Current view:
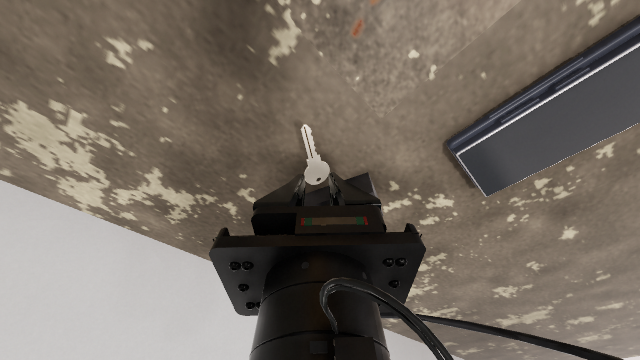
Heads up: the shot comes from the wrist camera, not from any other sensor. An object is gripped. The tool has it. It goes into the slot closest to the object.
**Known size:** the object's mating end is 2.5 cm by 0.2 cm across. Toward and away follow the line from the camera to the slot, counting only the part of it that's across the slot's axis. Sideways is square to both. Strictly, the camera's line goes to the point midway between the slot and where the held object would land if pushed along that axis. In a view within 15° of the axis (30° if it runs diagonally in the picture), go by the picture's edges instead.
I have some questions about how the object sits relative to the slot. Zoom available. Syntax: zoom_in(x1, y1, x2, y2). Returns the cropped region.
zoom_in(260, 90, 380, 210)
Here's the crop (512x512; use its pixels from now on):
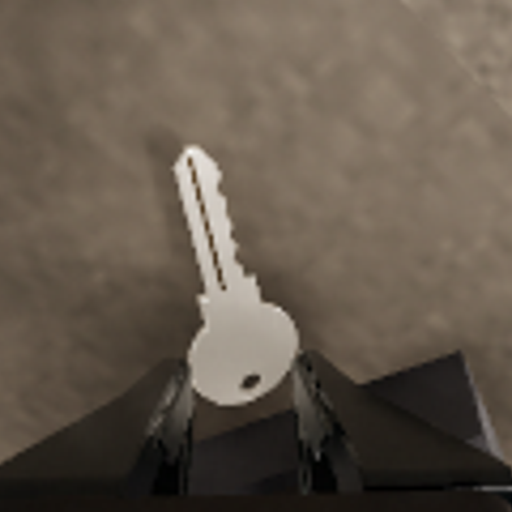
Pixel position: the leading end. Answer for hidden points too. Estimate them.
(254, 396)
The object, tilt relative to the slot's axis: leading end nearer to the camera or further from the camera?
further
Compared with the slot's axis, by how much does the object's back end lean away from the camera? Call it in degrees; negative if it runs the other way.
-7.8
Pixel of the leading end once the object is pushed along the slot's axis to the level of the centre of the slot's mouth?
(299, 471)
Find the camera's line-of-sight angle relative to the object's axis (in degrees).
47.8
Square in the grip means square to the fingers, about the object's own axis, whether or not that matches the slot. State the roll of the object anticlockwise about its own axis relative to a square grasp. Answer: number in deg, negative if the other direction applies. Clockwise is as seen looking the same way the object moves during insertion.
23.5
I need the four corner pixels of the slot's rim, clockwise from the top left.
(222, 492), (331, 456), (333, 473), (222, 508)
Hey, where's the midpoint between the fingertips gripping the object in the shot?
(245, 387)
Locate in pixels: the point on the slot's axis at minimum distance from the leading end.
(229, 409)
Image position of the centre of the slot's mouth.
(276, 482)
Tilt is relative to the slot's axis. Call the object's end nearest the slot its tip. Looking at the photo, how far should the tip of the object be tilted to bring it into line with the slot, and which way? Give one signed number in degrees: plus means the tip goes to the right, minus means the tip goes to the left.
12.0°
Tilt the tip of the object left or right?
Right
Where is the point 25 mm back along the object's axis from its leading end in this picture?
(231, 308)
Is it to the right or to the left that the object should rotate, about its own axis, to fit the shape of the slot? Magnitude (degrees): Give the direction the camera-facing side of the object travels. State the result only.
23.6 deg left
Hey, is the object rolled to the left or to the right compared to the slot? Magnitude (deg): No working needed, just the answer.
23.6 deg right
